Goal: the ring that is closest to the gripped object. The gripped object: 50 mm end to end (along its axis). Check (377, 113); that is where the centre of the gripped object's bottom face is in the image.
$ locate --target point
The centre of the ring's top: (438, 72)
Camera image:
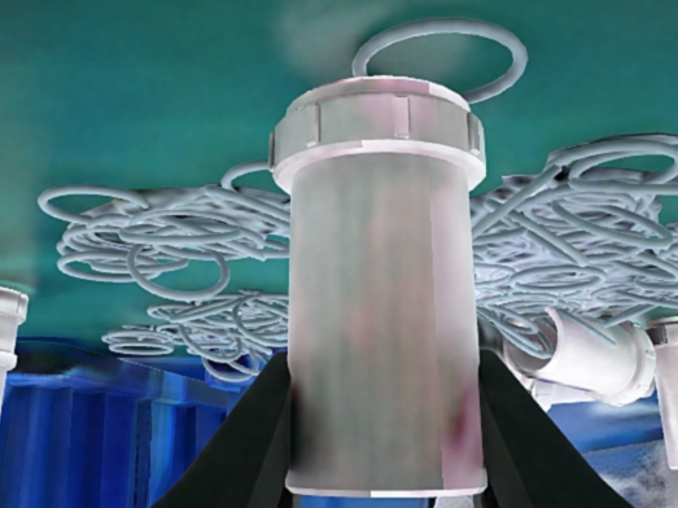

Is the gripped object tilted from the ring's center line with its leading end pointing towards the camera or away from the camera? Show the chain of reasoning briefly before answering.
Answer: If it were straight, the gripped object would be seen about 65° from end-on
It's seen about 67° from end-on
Its rear end leans 67 - 65 = 2° away from the camera, so its leading end points towards the camera
Answer: towards
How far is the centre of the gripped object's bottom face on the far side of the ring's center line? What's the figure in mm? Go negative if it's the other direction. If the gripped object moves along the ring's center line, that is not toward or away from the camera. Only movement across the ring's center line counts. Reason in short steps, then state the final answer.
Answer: Leading end at (377, 113), ring at (438, 72)
Gap along the axis ≈ 3.3 mm
Pushed straight on, it lands at (376, 93)
Its miss has a component of 17.7 px away from the camera
Scale that way ≈ 3.21 px/mm
Offset = 17.7 / 3.21 = 5.5 mm
Answer: 5.5
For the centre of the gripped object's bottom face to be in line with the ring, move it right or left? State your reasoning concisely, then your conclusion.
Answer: Leading end at (377, 113), ring at (438, 72)
Gap along the axis ≈ 3.3 mm
Pushed straight on, it lands at (376, 93)
Its miss has a component of 62.8 px left
Scale that way ≈ 7.02 px/mm
Offset = 62.8 / 7.02 = 8.9 mm
Answer: right
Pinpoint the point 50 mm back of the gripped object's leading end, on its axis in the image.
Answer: (385, 487)
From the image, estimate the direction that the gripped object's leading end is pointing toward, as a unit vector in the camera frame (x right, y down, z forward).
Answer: [0.00, -0.94, 0.35]
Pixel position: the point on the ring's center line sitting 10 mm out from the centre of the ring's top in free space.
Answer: (442, 138)
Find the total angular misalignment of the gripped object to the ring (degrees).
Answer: 2°
